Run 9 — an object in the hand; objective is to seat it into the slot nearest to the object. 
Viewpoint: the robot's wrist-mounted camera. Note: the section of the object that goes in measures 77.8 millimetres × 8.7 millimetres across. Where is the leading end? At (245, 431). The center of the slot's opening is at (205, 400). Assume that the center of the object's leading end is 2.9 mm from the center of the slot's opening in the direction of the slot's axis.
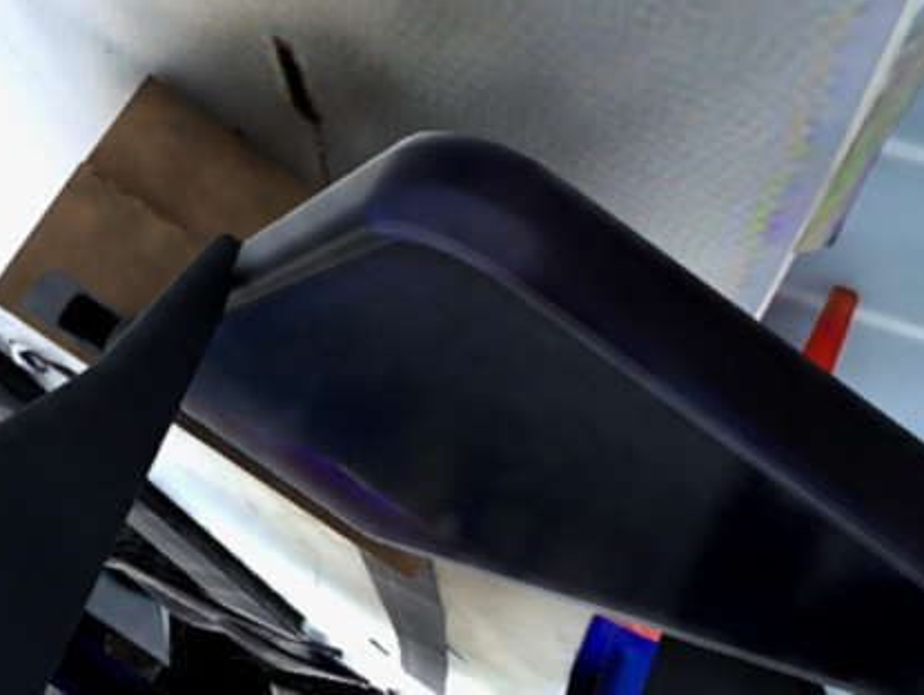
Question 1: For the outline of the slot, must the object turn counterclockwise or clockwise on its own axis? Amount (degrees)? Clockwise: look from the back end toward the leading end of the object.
Counterclockwise, 0.8°
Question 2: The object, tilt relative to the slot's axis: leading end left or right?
Left
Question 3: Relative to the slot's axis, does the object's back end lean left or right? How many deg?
Right, 5.6°
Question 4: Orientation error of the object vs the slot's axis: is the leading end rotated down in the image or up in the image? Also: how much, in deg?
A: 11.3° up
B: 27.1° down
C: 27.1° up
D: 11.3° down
D
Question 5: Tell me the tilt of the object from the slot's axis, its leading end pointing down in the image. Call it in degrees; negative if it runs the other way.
11.3
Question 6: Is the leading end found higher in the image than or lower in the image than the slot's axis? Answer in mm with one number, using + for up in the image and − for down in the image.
-6.7
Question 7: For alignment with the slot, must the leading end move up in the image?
Yes
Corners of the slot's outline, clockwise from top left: (77, 288), (351, 474), (329, 509), (53, 323)
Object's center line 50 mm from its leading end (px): (321, 436)
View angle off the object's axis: 15.9°
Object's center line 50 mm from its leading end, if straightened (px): (297, 495)
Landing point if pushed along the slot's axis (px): (243, 428)
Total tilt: 12.7°
